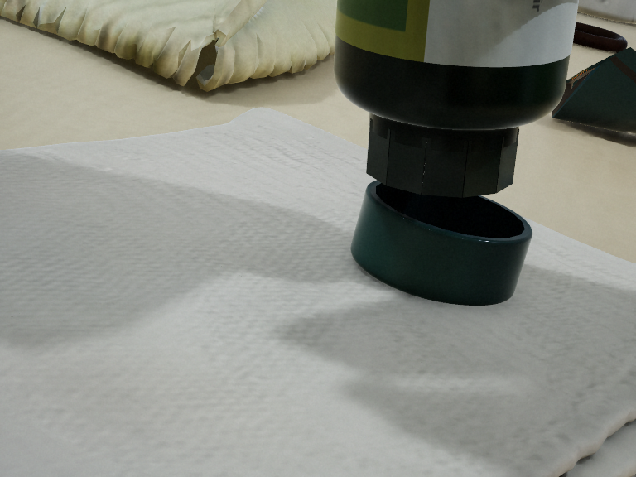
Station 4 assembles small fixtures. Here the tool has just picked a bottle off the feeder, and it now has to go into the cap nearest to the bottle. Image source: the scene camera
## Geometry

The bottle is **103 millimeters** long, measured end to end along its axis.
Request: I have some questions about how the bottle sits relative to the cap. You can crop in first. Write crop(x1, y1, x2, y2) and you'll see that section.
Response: crop(190, 0, 550, 360)
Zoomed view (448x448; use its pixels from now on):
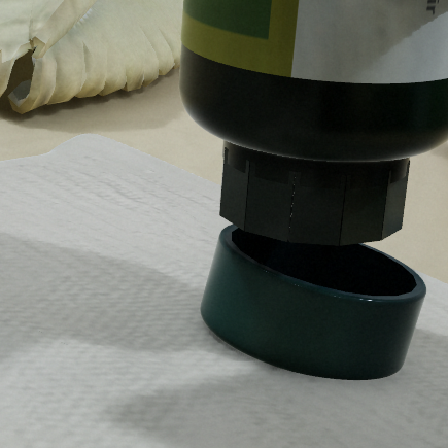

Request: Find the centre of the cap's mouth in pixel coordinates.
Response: [323, 259]

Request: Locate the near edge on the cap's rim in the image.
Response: [316, 286]

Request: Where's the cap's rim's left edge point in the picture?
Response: [231, 233]

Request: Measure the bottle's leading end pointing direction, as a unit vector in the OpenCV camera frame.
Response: [-0.06, 0.93, 0.36]

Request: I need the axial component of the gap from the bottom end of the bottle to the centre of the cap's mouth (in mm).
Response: 8 mm

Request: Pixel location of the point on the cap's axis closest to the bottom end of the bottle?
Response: [334, 220]

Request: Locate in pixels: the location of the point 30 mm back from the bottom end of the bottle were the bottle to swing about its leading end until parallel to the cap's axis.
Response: [355, 52]

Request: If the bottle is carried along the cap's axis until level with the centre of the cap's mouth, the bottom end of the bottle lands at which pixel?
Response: [298, 253]

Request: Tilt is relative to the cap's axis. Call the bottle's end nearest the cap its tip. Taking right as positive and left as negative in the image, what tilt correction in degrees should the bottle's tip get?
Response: -10°

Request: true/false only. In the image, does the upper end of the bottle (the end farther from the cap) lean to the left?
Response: true

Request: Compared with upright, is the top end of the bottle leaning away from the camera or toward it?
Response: toward

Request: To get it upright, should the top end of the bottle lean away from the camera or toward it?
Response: away
